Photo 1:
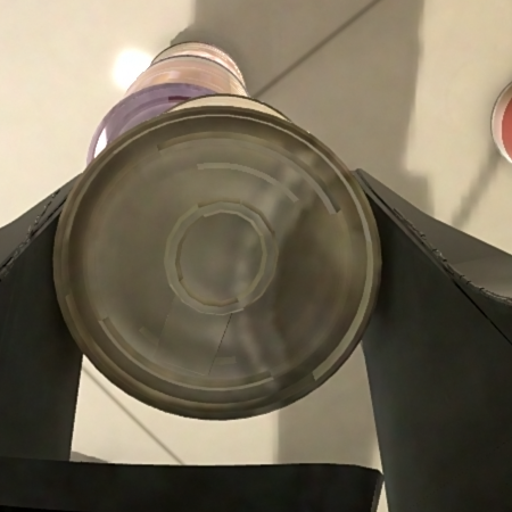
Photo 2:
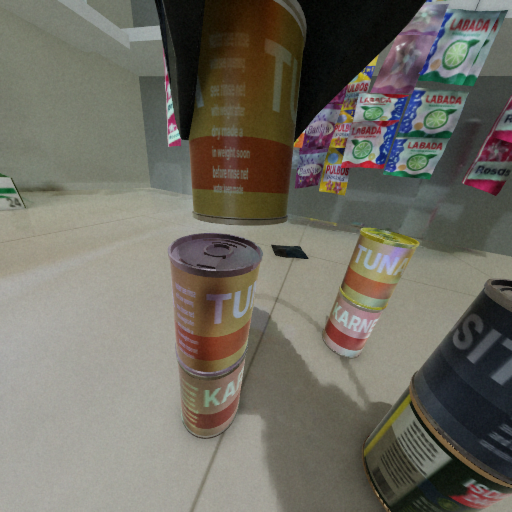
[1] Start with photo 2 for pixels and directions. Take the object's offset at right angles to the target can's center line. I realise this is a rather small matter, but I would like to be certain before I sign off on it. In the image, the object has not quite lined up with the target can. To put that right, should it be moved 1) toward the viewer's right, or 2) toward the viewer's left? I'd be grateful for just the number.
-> 2
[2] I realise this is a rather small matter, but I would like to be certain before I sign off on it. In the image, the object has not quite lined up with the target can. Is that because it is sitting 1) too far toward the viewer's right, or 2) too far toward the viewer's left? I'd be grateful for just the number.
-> 1
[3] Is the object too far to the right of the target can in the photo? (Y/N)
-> Y
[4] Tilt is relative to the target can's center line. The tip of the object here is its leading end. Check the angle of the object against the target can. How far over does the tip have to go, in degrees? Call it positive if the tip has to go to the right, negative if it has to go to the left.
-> -4°
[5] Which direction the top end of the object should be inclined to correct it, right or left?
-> It should be inclined to the right.
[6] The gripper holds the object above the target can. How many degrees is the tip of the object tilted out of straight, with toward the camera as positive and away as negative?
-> +6°
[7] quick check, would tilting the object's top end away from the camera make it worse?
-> yes
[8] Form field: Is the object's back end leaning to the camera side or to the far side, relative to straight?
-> The back end leans 6° to the far side.
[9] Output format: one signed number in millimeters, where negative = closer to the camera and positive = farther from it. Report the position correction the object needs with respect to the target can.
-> -5.1
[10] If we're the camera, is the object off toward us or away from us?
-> away from us
